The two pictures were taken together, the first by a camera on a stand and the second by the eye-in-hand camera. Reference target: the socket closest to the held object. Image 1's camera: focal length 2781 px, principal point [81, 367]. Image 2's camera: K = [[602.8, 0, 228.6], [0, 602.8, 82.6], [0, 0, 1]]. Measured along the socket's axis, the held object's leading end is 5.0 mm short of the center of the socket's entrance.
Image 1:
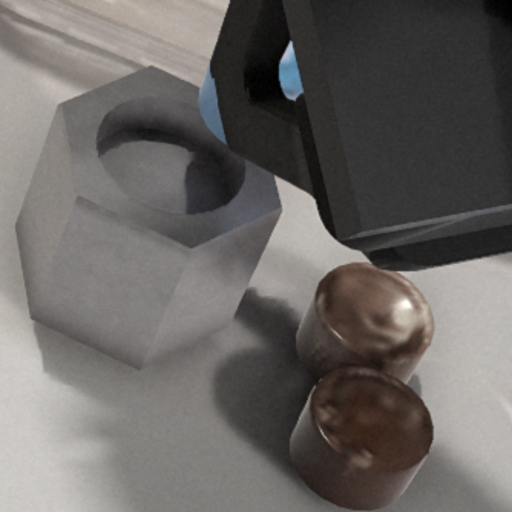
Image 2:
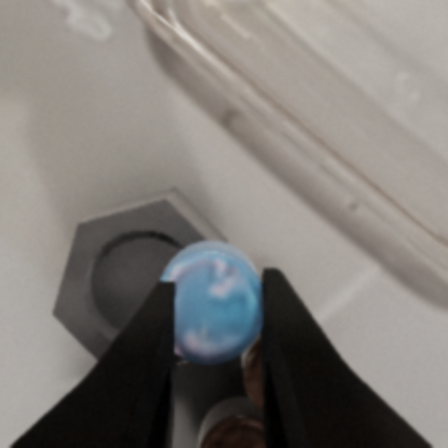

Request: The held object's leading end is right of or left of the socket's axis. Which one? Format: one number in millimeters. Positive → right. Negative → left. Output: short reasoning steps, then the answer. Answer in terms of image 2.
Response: Leading end at [210, 290], socket at [142, 289]
Gap along the axis ≈ 5.0 mm
Pushed straight in, it lands at [211, 284]
Its miss has a component of 69.0 px right
Scale that way ≈ 5.0 px/mm
Offset = 69.0 / 5.0 = 13.8 mm
Final answer: +13.8

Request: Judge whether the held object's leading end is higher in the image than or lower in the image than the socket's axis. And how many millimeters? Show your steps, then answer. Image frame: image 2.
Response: Leading end at [210, 290], socket at [142, 289]
Gap along the axis ≈ 5.0 mm
Pushed straight in, it lands at [211, 284]
Its miss has a component of 4.5 px up in the image
Scale that way ≈ 5.13 px/mm
Offset = 4.5 / 5.13 = 0.9 mm
Final answer: 0.9 mm higher
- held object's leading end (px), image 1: [258, 115]
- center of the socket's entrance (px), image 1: [171, 154]
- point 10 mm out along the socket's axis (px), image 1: [189, 109]
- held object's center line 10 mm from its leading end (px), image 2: [209, 304]
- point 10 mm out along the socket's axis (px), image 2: [135, 302]
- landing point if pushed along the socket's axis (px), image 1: [248, 137]
